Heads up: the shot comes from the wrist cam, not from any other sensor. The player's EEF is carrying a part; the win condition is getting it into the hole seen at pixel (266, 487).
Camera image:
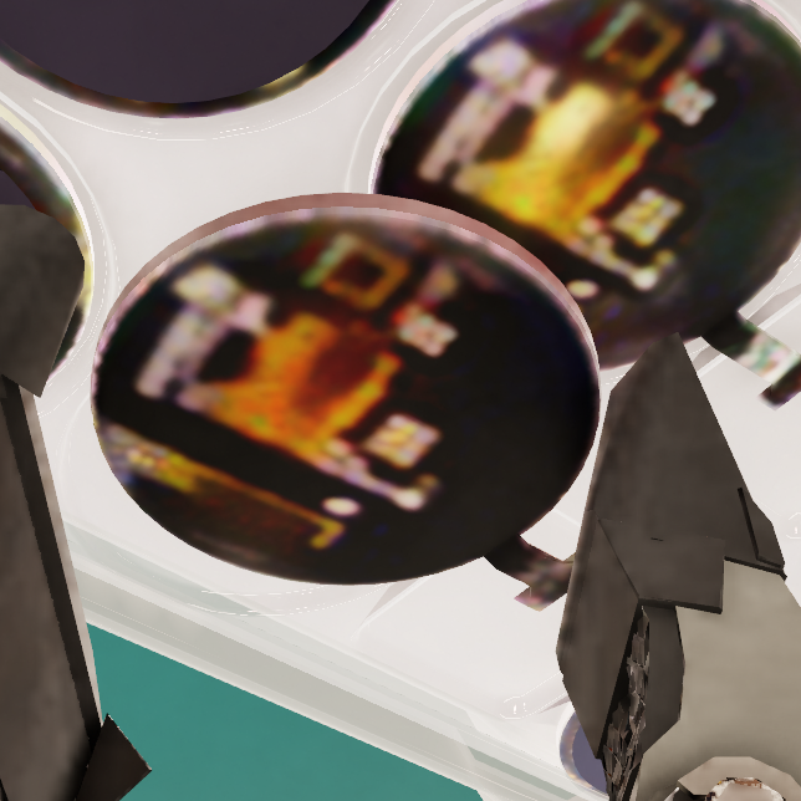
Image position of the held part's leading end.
[345, 402]
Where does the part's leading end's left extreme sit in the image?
[96, 406]
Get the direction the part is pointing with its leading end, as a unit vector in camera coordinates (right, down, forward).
[0.01, -0.80, 0.61]
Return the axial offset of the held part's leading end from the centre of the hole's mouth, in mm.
22.4 mm
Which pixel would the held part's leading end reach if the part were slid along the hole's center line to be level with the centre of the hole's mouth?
[329, 248]
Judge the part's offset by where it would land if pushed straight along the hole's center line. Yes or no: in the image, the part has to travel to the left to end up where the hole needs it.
Yes
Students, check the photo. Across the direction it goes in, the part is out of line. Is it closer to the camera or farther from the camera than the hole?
Closer
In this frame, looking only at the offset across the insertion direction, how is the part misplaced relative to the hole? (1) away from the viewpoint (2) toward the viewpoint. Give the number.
2
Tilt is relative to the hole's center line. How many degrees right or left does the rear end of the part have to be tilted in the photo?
5° right.
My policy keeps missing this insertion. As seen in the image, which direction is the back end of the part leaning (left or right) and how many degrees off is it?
Left, 5 degrees
